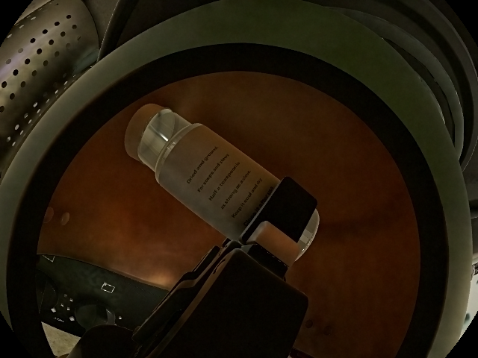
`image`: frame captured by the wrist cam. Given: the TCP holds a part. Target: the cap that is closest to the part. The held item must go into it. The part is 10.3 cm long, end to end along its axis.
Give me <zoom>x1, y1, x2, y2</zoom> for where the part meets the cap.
<zoom>60, 50, 280, 270</zoom>
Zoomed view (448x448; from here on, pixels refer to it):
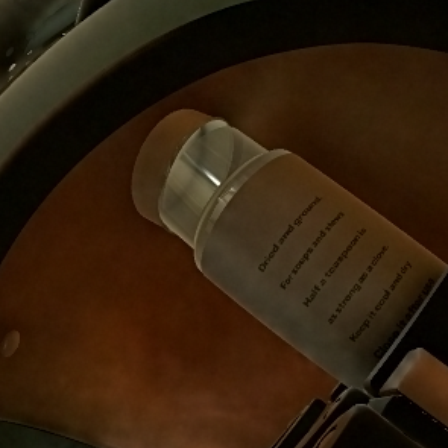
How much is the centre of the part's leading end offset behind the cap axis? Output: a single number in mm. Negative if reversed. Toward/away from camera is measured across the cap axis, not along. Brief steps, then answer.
Leading end at (203, 178), cap at (200, 177)
Gap along the axis ≈ 4.7 mm
Pushed straight in, it lands at (191, 173)
Its miss has a component of 9.9 px toward the viewer
Scale that way ≈ 1.45 px/mm
Offset = 9.9 / 1.45 = 6.8 mm
Answer: -6.8
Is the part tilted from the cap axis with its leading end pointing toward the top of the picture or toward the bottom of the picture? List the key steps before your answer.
Leading end at (203, 178)
50 mm back along its center line: (333, 278)
If it were straight, that would be at (353, 245)
The difference has a component of 37.6 px toward the bottom of the picture
At about 3.6 px/mm, that's 37.6 / 3.6 = 10.4 mm
Its rear end leans asin(10.4 / 50) = 12° that way, so its leading end points toward the top of the picture
Answer: Up
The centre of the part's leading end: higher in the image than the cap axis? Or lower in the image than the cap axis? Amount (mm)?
0.2 mm higher
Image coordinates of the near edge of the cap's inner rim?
(171, 164)
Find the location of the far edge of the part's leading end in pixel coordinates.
(225, 188)
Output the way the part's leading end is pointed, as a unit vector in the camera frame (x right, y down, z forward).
[-0.80, -0.60, 0.03]
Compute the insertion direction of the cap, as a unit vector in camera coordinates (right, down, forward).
[-0.91, -0.41, 0.00]
